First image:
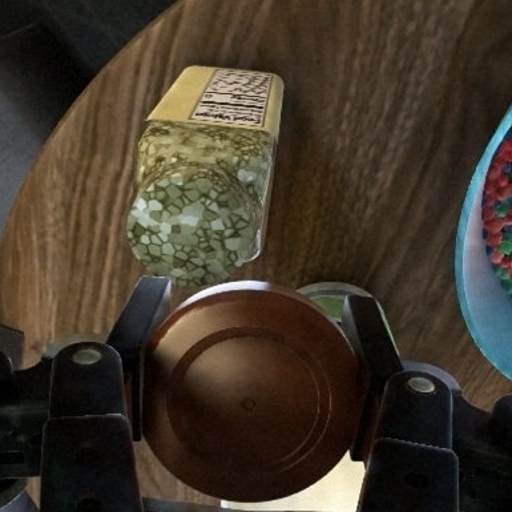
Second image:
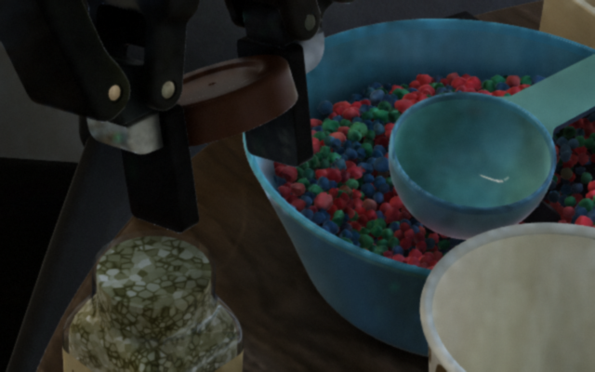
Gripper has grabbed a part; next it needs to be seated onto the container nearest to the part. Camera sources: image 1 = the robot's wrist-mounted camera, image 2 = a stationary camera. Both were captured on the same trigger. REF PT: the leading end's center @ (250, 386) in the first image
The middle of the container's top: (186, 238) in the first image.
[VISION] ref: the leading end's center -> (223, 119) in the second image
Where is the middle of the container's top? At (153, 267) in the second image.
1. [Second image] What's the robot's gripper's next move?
Tilt the part's tail end 18.5° right and 19.4° to the near side, pivoting on its leading end. Move the part 19 mm left and 11 mm to the near side. Then push it straight on.
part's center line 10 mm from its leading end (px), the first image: (248, 402)
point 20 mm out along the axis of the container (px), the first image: (172, 280)
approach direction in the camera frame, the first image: [0.02, -0.58, 0.81]
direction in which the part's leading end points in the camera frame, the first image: [-0.04, -0.16, 0.99]
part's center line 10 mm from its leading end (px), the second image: (212, 86)
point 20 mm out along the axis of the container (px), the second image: (153, 213)
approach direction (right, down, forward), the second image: [-0.05, 0.81, 0.58]
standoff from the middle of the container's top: 45 mm
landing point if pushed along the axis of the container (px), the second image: (219, 246)
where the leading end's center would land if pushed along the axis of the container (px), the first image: (263, 266)
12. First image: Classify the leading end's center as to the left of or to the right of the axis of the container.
right
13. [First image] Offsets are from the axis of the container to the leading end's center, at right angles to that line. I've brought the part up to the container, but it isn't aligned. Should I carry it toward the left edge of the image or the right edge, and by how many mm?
The left edge, 22 mm
